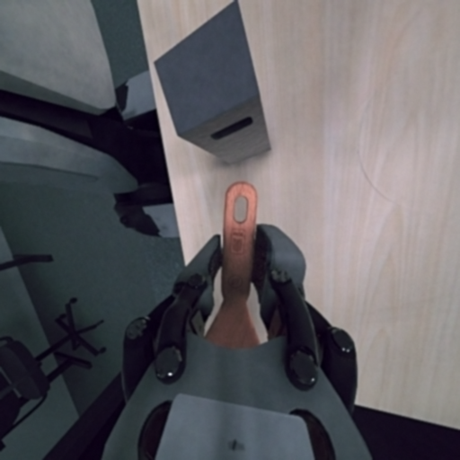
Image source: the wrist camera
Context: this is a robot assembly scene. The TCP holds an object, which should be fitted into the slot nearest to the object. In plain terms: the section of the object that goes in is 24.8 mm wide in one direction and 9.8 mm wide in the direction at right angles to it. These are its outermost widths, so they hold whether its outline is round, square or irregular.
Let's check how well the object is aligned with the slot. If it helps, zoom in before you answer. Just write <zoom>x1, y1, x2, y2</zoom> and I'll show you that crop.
<zoom>120, 70, 370, 320</zoom>
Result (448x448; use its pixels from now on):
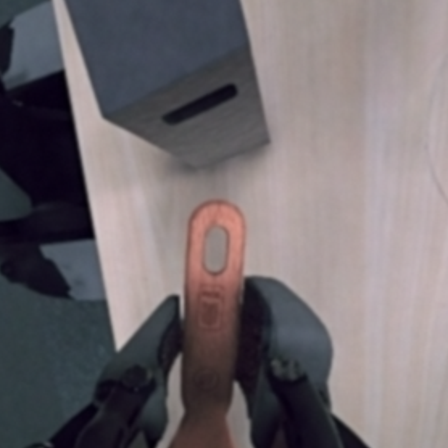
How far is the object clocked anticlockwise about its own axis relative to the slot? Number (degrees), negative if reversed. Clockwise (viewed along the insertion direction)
-14
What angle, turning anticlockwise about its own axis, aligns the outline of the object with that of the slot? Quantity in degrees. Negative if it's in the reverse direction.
14
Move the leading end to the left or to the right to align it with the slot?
right
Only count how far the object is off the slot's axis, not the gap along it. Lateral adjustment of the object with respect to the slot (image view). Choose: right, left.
Right
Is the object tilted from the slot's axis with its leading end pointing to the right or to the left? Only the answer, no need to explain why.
right
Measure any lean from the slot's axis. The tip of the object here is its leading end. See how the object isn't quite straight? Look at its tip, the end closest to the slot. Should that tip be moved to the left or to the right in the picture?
Left
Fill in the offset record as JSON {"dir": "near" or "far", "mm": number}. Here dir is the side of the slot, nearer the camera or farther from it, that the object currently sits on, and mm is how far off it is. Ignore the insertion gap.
{"dir": "far", "mm": 15.0}
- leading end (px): (218, 200)
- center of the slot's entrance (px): (199, 106)
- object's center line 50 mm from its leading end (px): (210, 315)
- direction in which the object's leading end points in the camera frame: [0.06, -0.98, -0.17]
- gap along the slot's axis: 31.1 mm
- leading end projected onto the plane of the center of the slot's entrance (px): (197, 124)
